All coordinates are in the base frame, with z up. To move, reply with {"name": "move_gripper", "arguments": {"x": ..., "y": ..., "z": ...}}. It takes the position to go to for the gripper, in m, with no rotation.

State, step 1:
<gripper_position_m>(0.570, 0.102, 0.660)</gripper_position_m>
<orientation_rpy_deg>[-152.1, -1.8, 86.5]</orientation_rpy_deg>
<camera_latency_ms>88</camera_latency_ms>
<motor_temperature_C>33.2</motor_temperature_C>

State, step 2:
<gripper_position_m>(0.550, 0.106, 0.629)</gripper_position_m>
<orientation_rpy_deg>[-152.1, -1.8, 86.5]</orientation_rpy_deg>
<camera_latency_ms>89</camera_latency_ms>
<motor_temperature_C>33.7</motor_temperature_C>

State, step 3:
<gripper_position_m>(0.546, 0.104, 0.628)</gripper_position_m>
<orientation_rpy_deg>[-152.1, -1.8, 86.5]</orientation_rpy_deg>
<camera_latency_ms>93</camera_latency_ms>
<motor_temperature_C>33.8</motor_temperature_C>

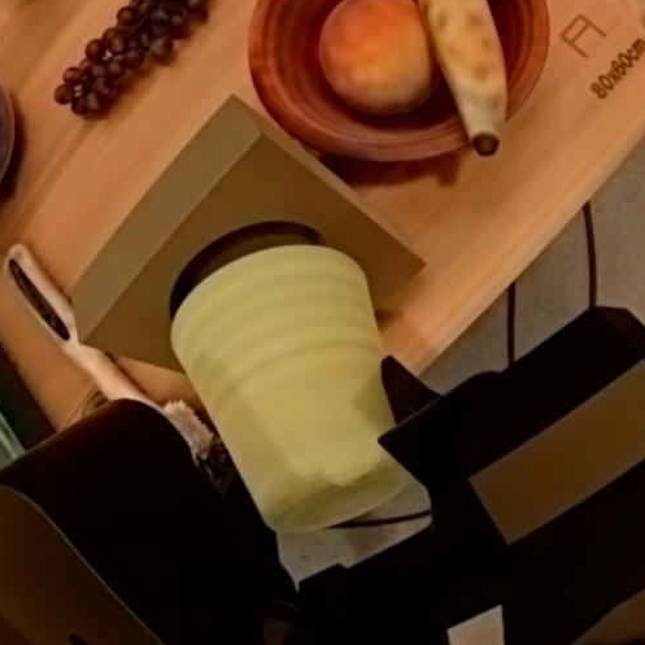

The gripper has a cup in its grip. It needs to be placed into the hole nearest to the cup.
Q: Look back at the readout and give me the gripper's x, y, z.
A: (0.546, 0.104, 0.628)
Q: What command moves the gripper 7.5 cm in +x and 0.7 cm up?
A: {"name": "move_gripper", "arguments": {"x": 0.621, "y": 0.104, "z": 0.635}}
